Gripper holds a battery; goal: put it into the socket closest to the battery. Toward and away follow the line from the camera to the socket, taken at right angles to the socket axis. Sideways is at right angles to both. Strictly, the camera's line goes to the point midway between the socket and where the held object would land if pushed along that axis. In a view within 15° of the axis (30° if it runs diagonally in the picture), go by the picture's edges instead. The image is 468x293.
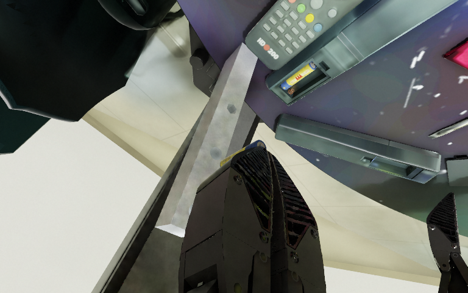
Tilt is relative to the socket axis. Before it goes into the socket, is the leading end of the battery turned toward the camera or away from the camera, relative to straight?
toward

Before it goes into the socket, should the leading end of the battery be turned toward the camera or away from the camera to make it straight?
away

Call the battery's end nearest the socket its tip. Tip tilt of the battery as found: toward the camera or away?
As found, the tip is tilted 5° toward the camera.

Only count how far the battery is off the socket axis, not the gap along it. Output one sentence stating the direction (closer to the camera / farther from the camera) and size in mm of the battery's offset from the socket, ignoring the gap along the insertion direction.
The battery is 6.7 mm closer to the camera.

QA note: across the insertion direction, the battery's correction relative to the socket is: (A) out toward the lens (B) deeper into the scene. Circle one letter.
B

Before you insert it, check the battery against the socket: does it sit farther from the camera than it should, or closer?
Closer

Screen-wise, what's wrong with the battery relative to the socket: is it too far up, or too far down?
It's too far down on the screen.

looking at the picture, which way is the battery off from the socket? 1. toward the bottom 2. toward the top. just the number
1
